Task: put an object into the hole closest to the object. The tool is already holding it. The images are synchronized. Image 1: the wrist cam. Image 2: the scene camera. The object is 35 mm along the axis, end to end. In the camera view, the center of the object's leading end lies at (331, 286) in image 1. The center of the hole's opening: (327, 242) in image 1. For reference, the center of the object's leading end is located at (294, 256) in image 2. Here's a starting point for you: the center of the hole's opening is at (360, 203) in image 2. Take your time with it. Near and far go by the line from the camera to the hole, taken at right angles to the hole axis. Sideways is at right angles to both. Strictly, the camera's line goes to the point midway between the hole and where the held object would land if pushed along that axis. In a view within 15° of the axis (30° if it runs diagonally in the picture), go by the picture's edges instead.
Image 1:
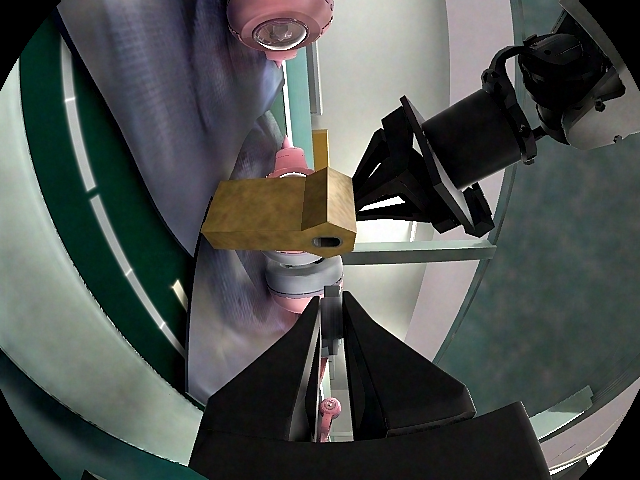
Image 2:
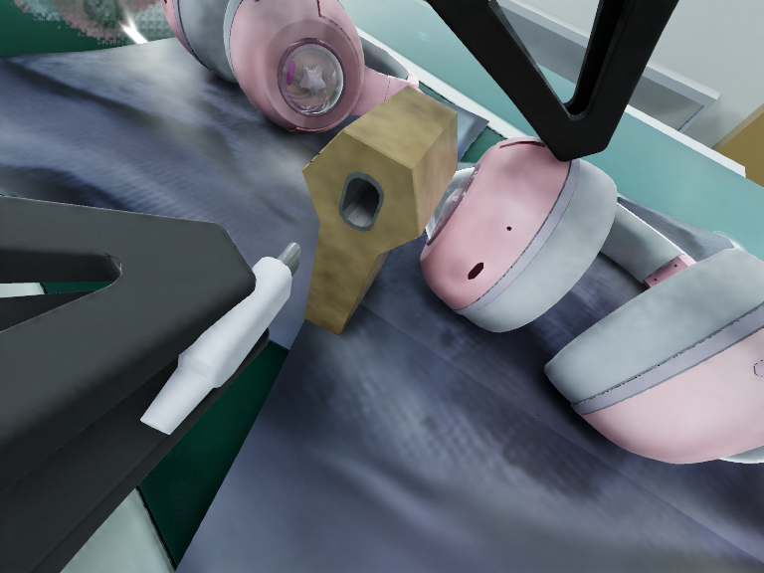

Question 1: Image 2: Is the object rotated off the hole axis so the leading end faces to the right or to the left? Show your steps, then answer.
Leading end at (294, 256)
30 mm back along its center line: (182, 394)
If it were straight, that would be at (167, 387)
The difference has a component of 15.5 px to the right
At about 7.7 px/mm, that's 15.5 / 7.7 = 2.0 mm
Its rear end leans asin(2.0 / 30) = 4° that way, so its leading end points to the left
Answer: Left
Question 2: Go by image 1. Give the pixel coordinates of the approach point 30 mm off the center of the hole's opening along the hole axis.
(326, 290)
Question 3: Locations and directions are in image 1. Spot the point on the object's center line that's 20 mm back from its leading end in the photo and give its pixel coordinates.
(332, 325)
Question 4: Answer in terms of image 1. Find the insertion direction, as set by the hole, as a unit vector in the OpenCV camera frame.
[0.02, -0.82, 0.57]
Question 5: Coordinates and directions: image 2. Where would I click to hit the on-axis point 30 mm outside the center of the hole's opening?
(296, 274)
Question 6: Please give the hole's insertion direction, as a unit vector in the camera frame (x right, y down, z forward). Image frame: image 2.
[0.39, -0.67, 0.64]
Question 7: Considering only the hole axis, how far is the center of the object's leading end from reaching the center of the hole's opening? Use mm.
28.3 mm
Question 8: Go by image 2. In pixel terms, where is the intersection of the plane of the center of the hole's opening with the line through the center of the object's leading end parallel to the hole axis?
(356, 192)
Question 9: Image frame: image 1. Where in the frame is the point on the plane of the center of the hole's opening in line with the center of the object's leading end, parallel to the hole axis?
(331, 240)
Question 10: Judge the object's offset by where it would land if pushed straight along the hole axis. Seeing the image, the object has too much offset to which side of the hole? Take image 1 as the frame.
The right
